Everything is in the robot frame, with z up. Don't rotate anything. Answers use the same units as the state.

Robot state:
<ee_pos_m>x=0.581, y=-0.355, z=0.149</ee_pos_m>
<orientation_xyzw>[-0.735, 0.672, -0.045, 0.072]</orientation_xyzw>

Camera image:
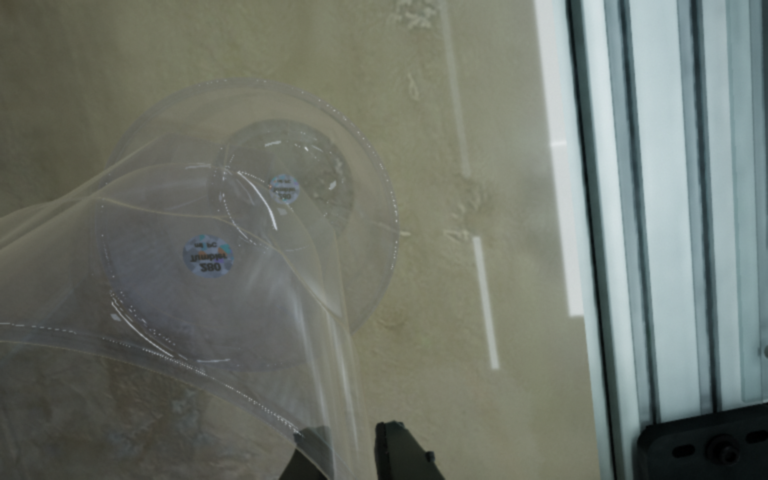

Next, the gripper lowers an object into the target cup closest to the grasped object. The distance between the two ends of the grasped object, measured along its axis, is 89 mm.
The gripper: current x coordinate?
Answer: 0.581

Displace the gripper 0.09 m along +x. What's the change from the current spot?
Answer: x=0.090, y=0.000, z=0.000

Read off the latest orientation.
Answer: [-0.735, 0.672, -0.045, 0.072]
